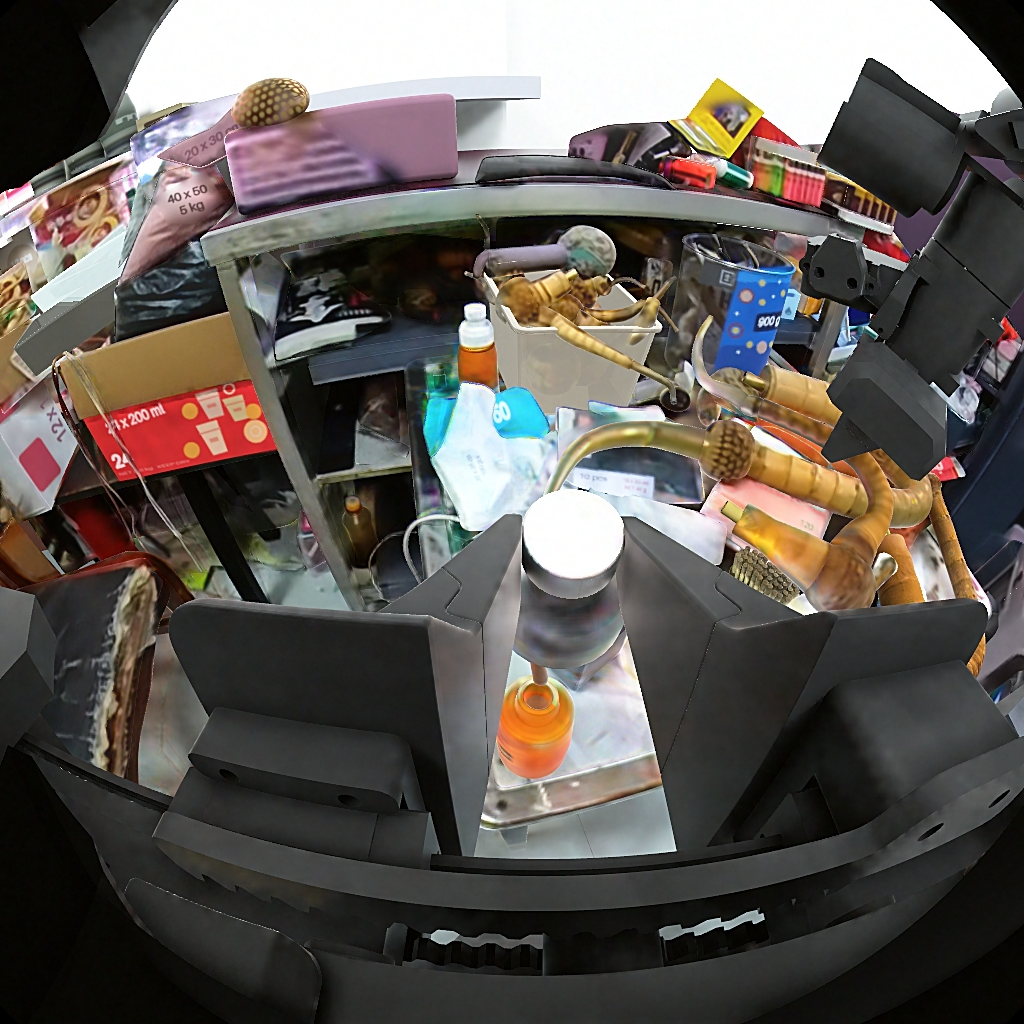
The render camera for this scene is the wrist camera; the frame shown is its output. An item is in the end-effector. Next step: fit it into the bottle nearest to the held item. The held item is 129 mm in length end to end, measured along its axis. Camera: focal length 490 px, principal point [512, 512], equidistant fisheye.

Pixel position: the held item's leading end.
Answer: [540, 679]

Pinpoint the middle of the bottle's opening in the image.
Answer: [538, 695]

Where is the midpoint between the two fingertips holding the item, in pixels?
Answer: [561, 536]

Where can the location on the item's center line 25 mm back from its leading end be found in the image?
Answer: [543, 664]

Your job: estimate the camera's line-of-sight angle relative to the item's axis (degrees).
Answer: 14.6

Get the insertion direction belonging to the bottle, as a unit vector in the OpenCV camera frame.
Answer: [0.00, 0.68, 0.73]

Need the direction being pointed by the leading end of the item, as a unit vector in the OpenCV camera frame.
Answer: [0.01, 0.56, 0.83]

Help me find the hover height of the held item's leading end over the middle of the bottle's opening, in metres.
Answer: 0.0272

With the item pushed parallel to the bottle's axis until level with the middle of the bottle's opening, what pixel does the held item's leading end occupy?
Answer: [537, 700]

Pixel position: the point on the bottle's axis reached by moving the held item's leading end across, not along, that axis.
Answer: [540, 674]

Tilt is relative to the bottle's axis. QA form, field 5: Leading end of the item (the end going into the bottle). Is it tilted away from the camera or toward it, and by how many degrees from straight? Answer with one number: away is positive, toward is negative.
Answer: 8.9°

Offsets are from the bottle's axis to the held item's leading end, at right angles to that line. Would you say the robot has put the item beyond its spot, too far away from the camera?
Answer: No

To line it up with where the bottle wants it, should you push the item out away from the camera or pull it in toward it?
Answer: Push out

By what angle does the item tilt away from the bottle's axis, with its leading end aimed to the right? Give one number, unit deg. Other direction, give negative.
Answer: -1.0

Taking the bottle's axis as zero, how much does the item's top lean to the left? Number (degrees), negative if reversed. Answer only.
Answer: -1.0
